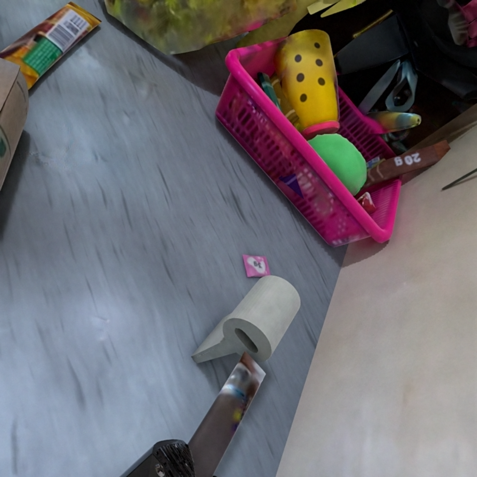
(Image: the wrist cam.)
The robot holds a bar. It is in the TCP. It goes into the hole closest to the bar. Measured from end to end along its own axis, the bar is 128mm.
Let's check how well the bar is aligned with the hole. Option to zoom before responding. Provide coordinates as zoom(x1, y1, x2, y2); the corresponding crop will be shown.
zoom(150, 267, 360, 477)
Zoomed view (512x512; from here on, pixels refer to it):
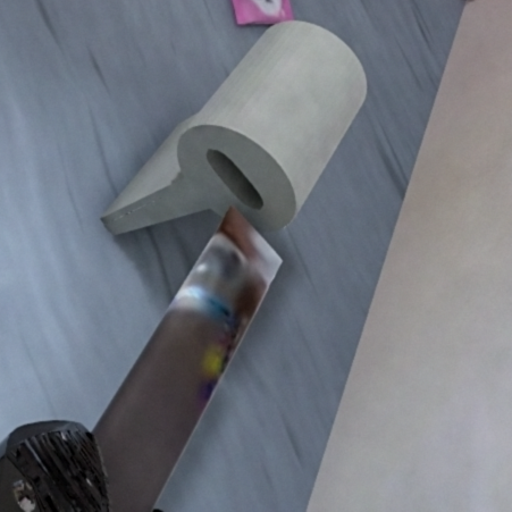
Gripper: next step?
Swing the bar's rear end 2° left, pivoting on its leading end. Move the bar 0.0134 m left and 0.0094 m towards the camera. Then guide it straight in.
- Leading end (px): (257, 232)
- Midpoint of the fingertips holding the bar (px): (107, 484)
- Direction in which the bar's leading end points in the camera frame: [0.47, -0.48, 0.74]
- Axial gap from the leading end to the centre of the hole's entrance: 0.0032 m
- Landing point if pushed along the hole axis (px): (262, 224)
